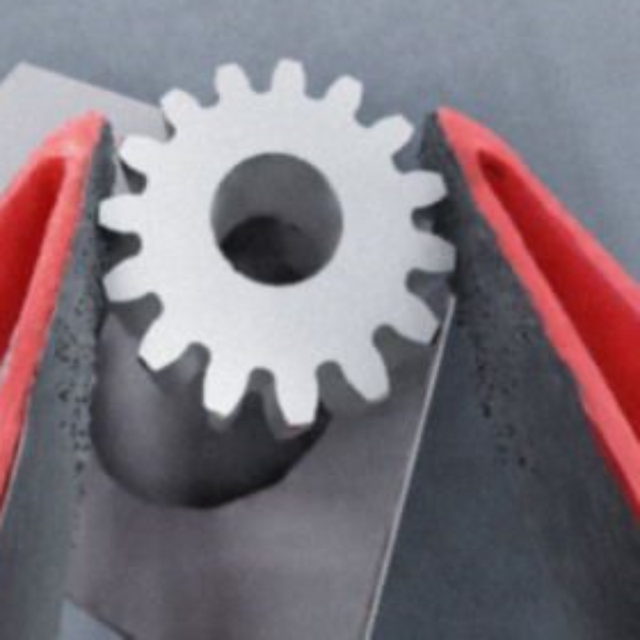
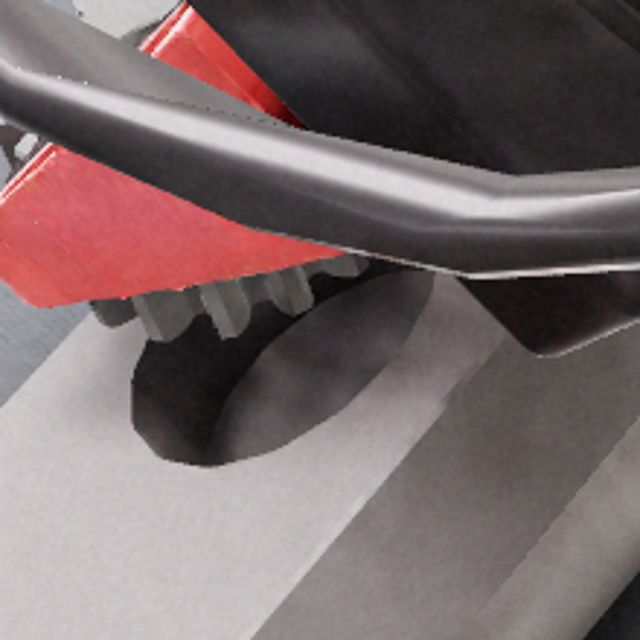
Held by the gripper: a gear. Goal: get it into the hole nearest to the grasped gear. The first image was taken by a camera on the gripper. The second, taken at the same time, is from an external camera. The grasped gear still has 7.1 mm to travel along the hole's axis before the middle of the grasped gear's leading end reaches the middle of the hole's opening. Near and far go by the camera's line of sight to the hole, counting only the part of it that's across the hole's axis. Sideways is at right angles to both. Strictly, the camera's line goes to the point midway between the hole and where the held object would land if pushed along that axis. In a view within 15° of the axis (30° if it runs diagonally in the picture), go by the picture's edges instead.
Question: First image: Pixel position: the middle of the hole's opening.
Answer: (202, 332)

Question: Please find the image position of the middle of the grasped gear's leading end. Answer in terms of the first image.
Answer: (265, 268)

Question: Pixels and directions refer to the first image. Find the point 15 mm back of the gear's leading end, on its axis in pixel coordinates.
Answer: (271, 240)

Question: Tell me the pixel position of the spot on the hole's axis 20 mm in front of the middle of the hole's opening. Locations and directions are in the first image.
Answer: (180, 269)

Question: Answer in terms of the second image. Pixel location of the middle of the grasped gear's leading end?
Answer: (241, 224)

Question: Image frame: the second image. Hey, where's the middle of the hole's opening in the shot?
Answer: (281, 321)

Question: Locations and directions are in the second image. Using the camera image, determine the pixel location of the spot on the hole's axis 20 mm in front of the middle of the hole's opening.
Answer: (183, 208)

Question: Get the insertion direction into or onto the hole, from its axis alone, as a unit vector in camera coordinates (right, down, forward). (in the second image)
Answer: [0.44, 0.62, 0.65]

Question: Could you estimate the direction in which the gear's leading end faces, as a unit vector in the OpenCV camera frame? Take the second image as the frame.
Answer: [0.19, 0.72, 0.67]

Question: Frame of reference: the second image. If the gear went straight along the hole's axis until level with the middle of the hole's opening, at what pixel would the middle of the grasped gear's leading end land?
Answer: (274, 262)

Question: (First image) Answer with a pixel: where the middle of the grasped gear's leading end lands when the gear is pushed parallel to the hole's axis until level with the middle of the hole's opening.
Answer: (269, 290)

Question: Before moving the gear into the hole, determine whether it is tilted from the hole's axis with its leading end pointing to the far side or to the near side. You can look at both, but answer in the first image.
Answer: Far side

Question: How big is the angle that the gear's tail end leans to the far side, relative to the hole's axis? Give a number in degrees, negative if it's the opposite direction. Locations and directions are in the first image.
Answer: -15

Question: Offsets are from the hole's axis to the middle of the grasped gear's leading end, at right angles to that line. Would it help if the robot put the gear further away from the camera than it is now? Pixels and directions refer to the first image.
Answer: No

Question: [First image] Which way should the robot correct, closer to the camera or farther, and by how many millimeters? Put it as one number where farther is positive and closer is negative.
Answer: -3 mm

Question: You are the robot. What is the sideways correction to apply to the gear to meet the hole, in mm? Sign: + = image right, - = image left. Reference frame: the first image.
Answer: -11 mm

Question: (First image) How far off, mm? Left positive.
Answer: -11 mm

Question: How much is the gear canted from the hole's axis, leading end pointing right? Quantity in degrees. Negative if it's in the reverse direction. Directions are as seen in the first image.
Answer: -4
